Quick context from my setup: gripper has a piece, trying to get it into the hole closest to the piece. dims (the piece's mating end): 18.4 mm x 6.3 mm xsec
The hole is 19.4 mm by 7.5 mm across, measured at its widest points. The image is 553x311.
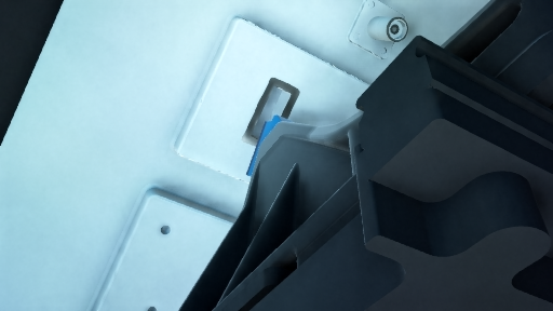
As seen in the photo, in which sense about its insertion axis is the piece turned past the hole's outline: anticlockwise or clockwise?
anticlockwise

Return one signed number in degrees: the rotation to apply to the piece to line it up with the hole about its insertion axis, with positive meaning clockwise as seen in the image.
2

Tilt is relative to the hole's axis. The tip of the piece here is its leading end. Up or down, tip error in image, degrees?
Down 10°

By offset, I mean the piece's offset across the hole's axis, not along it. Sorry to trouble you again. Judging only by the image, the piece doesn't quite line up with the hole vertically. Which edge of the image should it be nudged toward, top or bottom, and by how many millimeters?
Top, 9 mm

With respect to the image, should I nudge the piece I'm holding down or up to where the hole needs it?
up
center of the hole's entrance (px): [271, 115]
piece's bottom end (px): [264, 151]
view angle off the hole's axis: 20°
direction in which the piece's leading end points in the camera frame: [-0.38, -0.04, 0.92]
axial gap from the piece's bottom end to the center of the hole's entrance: 15 mm
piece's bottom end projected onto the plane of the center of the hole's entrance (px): [251, 141]
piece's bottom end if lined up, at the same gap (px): [285, 122]
